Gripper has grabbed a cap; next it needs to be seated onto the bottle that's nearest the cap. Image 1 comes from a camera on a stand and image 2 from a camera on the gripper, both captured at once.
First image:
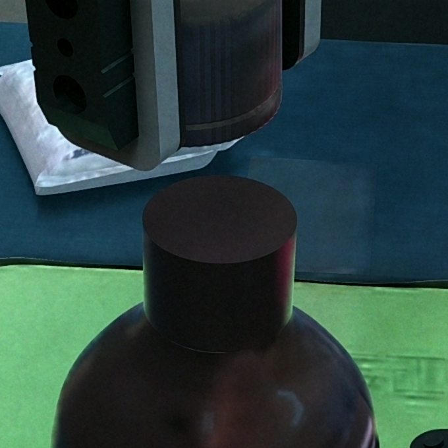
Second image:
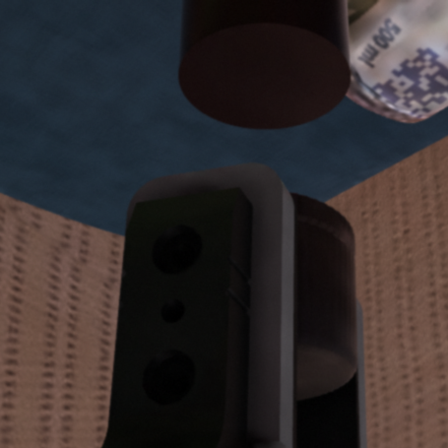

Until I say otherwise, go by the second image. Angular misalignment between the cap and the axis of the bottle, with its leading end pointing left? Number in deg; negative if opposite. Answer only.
0
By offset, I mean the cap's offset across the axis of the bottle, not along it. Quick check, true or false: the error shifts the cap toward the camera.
False
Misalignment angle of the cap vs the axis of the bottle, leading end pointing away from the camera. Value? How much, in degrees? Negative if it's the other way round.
-1
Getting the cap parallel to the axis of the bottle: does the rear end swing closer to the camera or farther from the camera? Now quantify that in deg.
closer, 1°
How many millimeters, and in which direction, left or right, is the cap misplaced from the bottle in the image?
2.1 mm, left
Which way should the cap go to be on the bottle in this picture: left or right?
right
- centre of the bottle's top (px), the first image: (219, 216)
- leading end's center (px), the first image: (184, 98)
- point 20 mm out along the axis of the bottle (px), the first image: (220, 121)
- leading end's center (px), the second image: (249, 237)
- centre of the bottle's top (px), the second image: (264, 81)
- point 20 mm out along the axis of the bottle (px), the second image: (263, 189)
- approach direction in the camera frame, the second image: [-0.01, -0.91, 0.41]
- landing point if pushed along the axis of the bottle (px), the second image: (252, 102)
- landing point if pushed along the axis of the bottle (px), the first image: (186, 221)
